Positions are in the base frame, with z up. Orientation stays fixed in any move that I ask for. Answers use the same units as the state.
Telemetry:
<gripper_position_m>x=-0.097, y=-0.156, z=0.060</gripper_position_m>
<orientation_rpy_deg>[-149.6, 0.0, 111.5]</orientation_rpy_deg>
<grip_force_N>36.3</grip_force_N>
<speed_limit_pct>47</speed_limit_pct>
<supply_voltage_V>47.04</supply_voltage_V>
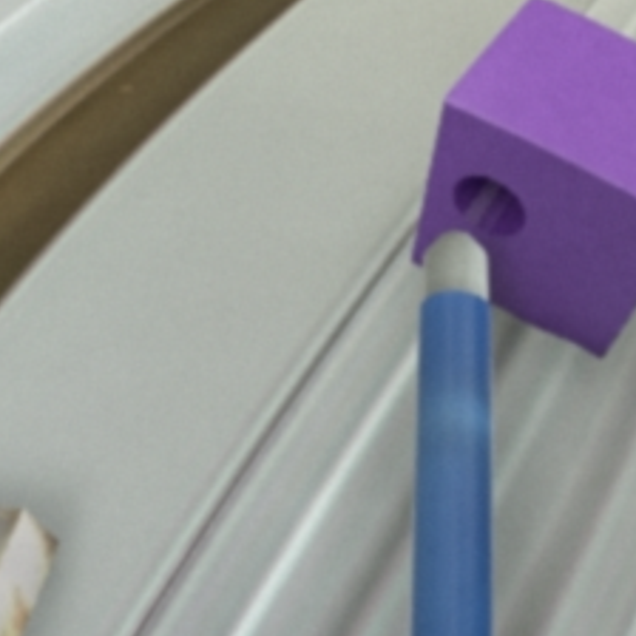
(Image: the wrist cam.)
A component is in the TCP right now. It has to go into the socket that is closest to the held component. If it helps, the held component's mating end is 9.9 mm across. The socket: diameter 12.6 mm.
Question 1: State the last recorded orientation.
[-149.6, 0.0, 111.5]
